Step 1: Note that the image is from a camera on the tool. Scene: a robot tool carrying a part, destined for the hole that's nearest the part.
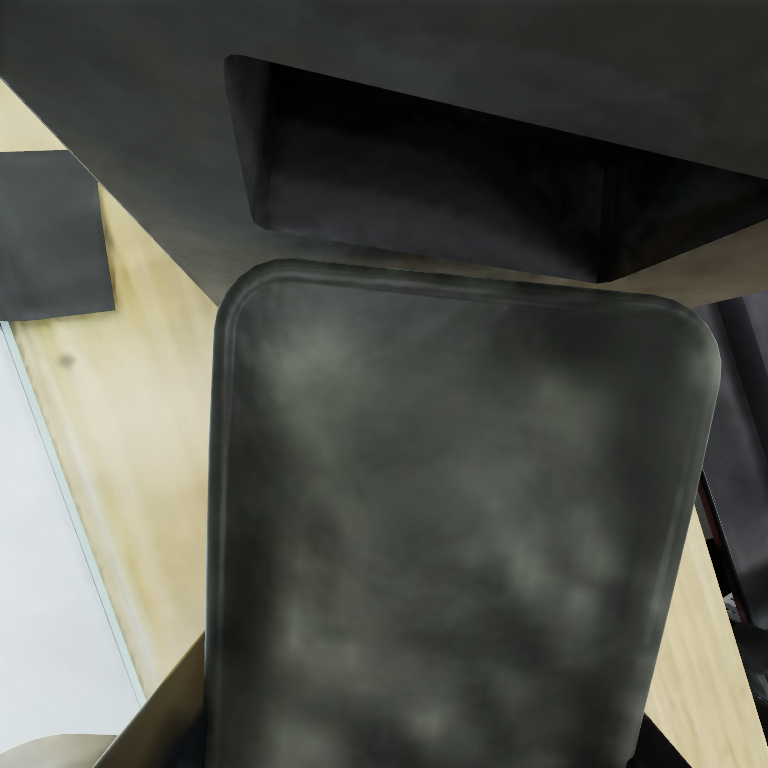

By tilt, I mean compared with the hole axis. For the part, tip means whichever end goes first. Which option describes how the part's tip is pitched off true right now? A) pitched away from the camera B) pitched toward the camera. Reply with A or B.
B
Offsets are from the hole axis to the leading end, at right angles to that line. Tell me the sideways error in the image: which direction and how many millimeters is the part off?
Left, 3.1 mm
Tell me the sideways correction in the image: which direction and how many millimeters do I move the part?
Right, 3.1 mm
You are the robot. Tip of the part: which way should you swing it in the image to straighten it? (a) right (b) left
b
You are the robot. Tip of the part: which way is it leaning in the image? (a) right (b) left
a
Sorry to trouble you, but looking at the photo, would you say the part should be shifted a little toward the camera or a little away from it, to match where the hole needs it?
toward
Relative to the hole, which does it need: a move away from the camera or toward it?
toward
